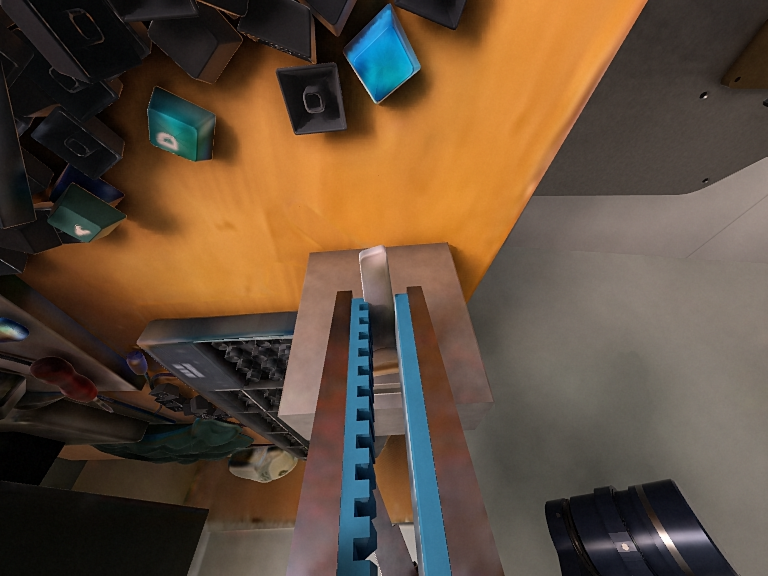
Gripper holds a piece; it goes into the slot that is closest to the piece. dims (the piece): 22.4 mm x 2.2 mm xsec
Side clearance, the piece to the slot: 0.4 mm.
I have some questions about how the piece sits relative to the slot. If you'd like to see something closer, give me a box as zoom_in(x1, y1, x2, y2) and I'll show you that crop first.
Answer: zoom_in(280, 220, 510, 450)
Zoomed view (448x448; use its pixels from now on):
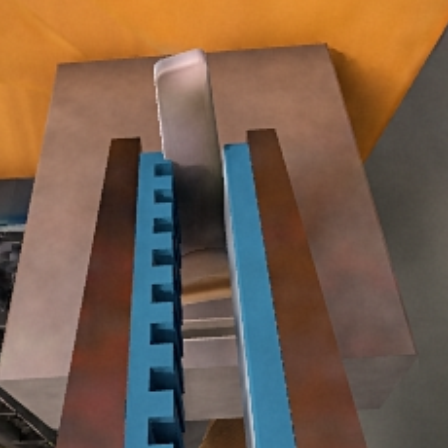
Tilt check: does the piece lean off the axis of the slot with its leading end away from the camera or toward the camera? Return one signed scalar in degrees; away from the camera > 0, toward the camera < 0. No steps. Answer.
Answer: 1.0
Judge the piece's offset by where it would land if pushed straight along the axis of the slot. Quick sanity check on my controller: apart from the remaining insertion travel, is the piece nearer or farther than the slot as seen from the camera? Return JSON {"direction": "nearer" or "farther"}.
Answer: {"direction": "farther"}
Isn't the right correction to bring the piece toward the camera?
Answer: Yes
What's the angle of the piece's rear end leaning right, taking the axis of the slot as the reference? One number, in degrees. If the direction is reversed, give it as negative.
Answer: 0.7
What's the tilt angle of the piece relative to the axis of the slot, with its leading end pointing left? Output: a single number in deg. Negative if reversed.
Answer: 0.7
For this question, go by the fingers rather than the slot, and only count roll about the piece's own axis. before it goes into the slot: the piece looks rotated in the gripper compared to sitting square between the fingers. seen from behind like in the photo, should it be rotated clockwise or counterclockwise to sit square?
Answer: clockwise
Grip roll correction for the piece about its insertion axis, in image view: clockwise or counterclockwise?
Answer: clockwise
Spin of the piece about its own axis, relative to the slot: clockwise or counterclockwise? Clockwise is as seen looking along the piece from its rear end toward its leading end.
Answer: Counterclockwise
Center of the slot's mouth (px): (211, 328)
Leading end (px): (209, 296)
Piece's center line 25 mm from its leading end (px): (203, 229)
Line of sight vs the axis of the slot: 20.3°
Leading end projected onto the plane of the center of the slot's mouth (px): (210, 300)
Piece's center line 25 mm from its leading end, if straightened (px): (200, 227)
